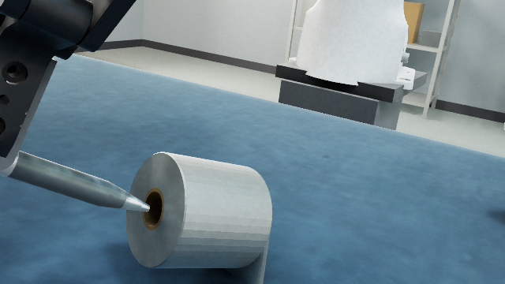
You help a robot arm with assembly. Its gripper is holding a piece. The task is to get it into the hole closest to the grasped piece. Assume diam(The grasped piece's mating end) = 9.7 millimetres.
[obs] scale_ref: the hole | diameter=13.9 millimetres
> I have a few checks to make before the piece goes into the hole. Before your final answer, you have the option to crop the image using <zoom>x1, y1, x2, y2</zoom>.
<zoom>50, 144, 190, 284</zoom>
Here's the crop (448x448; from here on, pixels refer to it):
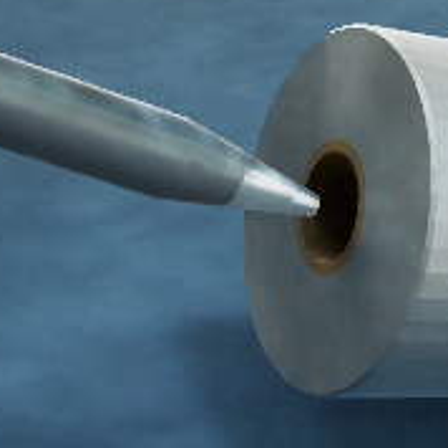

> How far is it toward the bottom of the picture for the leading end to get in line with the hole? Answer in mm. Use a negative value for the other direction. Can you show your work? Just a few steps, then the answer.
Leading end at [312, 205], hole at [329, 206]
Gap along the axis ≈ 2.4 mm
Pushed straight in, it lands at [330, 207]
Its miss has a component of 0.4 px toward the bottom of the picture
Scale that way ≈ 8.11 px/mm
Offset = 0.4 / 8.11 = 0.0 mm
Answer: 0.0

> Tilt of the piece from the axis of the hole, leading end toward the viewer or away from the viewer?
Away

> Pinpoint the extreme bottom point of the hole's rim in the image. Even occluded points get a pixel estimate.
[322, 263]

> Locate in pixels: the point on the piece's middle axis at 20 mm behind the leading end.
[173, 158]

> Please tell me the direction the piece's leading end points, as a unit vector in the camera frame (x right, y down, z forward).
[0.67, 0.36, 0.65]

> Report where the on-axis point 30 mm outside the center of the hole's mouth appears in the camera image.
[95, 186]

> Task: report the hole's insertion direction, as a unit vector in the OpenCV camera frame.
[0.75, 0.17, 0.65]

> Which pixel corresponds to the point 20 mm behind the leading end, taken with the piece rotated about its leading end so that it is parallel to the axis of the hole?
[159, 192]

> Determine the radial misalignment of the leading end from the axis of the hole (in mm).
0.2
